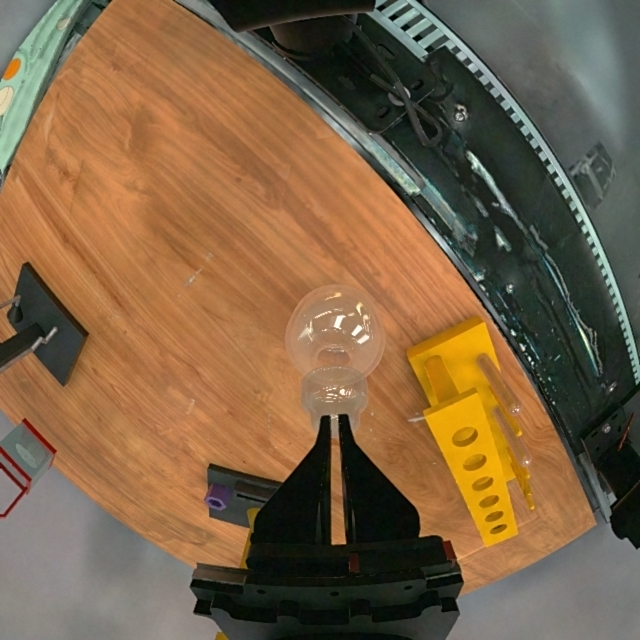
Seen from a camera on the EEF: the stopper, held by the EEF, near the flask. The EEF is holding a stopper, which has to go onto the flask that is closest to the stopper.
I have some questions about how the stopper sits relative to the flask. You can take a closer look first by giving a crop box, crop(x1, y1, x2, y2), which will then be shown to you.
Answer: crop(240, 300, 410, 470)
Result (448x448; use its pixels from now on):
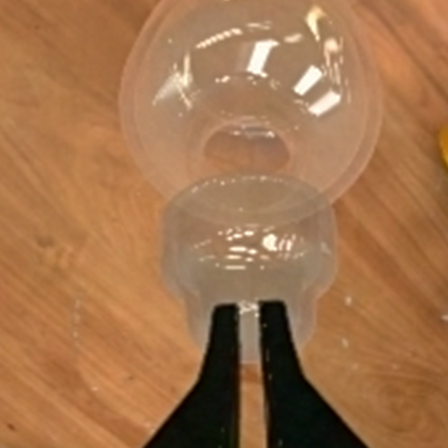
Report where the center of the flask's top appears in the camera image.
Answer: (245, 165)
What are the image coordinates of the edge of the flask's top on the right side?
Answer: (304, 170)
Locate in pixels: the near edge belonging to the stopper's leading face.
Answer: (256, 168)
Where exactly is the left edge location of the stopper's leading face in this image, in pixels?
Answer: (159, 222)
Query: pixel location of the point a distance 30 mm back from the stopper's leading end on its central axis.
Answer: (252, 343)
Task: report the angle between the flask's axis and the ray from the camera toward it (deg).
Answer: 30°
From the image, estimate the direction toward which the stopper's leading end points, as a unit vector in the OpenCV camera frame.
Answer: [-0.01, -0.70, 0.72]
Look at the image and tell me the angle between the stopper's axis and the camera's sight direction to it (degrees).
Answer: 55°
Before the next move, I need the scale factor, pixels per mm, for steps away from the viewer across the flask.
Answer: 3.5
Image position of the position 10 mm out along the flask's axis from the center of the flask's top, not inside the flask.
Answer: (243, 186)
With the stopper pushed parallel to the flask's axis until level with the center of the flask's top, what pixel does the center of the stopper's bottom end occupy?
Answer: (251, 164)
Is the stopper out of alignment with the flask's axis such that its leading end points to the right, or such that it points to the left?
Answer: Left
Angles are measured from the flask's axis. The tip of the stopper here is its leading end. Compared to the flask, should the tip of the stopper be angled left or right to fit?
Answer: Right.
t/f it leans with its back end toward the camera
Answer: false
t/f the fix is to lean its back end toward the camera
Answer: true
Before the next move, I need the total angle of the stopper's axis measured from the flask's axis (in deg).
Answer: 23°
